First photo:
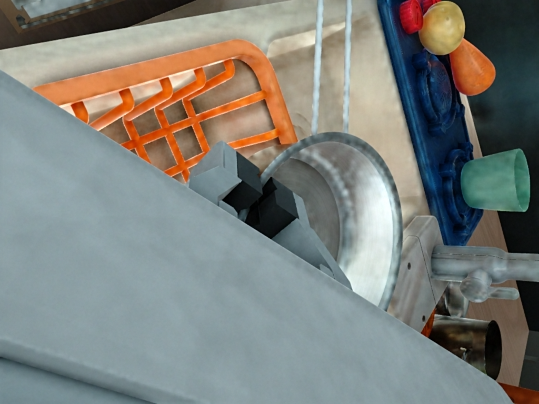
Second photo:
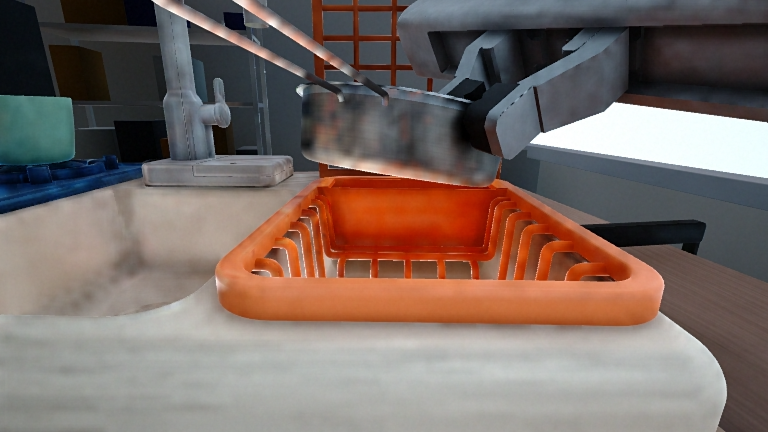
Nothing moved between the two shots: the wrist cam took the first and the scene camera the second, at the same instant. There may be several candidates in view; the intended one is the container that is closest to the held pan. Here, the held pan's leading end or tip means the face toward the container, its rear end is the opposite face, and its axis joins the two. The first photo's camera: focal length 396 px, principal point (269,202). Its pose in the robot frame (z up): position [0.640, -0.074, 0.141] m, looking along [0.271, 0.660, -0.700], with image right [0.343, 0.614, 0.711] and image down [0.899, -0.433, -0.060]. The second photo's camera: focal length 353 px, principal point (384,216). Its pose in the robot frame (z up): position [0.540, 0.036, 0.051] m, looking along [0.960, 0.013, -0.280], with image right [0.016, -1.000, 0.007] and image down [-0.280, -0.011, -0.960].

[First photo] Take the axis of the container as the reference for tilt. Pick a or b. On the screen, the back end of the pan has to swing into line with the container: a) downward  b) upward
b
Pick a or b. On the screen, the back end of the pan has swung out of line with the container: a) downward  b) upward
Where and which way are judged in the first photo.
a
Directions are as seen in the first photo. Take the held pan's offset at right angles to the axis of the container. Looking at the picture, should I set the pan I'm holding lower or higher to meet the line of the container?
higher
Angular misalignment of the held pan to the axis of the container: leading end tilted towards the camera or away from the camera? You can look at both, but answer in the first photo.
away
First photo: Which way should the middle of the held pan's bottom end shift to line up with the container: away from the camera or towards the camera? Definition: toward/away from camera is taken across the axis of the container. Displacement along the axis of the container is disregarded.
towards
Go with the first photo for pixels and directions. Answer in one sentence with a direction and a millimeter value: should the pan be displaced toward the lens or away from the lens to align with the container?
It should be displaced 13 mm toward the lens.
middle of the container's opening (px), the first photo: (237,242)
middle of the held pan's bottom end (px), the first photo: (280,248)
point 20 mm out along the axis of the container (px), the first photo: (270,243)
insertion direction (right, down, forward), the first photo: [-0.71, 0.06, 0.70]
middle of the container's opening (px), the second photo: (416,206)
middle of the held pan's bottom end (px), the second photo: (395,172)
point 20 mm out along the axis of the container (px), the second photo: (418,162)
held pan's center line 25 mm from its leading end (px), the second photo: (404,118)
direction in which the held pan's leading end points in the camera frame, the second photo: [-0.15, 0.98, 0.16]
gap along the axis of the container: 14 mm
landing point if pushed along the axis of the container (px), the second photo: (395,201)
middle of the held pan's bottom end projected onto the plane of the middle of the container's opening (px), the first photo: (258,247)
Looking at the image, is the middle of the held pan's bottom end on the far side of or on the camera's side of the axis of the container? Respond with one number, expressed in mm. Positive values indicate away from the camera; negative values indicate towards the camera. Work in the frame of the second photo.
+8
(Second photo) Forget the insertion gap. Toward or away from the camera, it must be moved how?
Toward the camera
